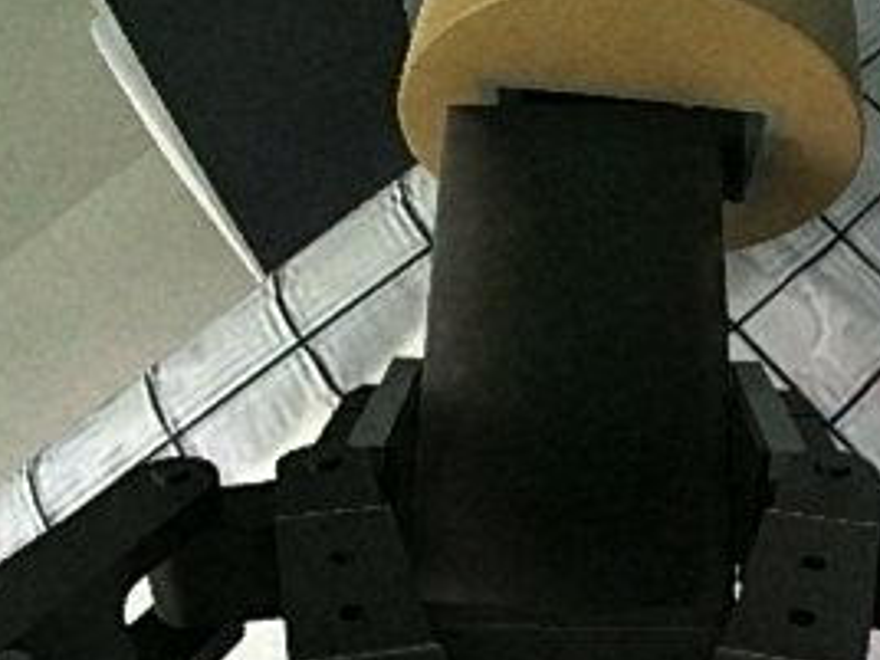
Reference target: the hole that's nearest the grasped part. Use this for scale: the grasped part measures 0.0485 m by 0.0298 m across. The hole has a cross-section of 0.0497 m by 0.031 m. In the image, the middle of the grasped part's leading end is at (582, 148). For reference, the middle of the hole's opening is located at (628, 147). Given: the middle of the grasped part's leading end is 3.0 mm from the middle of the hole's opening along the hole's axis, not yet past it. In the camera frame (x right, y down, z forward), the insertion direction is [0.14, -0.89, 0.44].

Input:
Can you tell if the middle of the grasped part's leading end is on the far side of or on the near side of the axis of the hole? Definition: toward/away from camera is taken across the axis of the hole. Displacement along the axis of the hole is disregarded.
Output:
near side
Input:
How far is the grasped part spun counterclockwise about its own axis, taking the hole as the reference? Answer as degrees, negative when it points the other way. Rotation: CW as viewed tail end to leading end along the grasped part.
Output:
1
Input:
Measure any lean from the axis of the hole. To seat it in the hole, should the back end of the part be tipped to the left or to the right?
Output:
left
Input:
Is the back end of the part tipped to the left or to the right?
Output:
right
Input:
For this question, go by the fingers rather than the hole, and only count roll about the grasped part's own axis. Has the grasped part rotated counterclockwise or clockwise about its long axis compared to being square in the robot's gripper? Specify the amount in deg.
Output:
1° counterclockwise
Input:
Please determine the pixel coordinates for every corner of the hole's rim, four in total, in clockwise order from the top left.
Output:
(496, 85), (770, 113), (743, 203), (506, 178)
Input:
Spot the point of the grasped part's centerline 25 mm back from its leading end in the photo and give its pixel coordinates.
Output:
(580, 266)
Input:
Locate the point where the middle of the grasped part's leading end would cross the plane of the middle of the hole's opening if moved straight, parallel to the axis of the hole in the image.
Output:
(584, 135)
